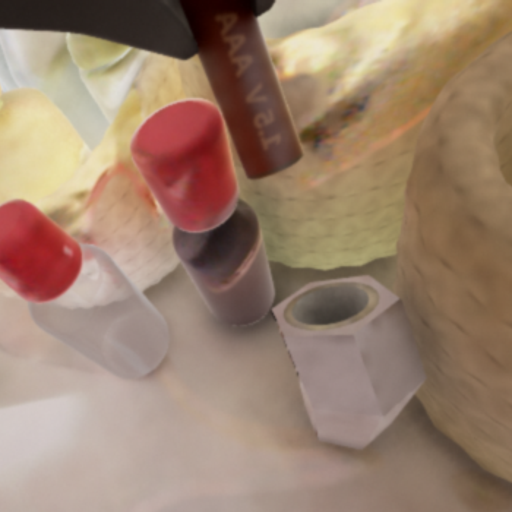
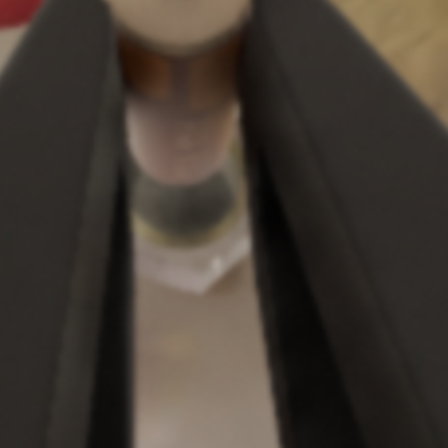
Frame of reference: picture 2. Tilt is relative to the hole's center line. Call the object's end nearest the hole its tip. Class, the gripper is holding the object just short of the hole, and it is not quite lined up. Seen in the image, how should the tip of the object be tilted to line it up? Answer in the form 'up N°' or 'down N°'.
down 2.4°

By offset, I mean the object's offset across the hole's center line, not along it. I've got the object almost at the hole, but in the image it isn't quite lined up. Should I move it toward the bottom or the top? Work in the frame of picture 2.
top

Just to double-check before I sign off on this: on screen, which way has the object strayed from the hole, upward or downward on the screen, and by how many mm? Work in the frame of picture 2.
Downward, 3 mm
